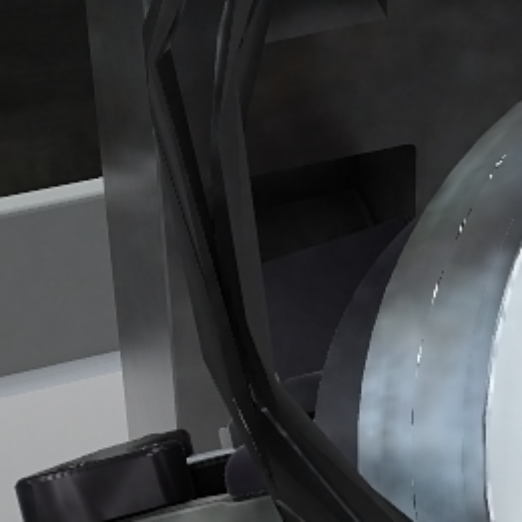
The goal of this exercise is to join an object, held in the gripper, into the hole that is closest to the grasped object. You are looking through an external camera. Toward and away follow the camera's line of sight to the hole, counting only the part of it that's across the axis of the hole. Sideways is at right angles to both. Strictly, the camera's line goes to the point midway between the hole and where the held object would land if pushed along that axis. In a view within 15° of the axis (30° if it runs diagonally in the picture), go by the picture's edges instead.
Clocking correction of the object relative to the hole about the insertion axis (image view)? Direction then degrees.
CW 8.5 deg

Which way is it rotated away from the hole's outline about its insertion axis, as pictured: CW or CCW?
CCW

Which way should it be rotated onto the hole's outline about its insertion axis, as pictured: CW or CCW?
CW

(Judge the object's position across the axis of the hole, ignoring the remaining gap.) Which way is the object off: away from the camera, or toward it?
away

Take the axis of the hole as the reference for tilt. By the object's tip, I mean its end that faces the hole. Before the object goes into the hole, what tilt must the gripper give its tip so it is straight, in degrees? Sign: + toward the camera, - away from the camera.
-9.8°
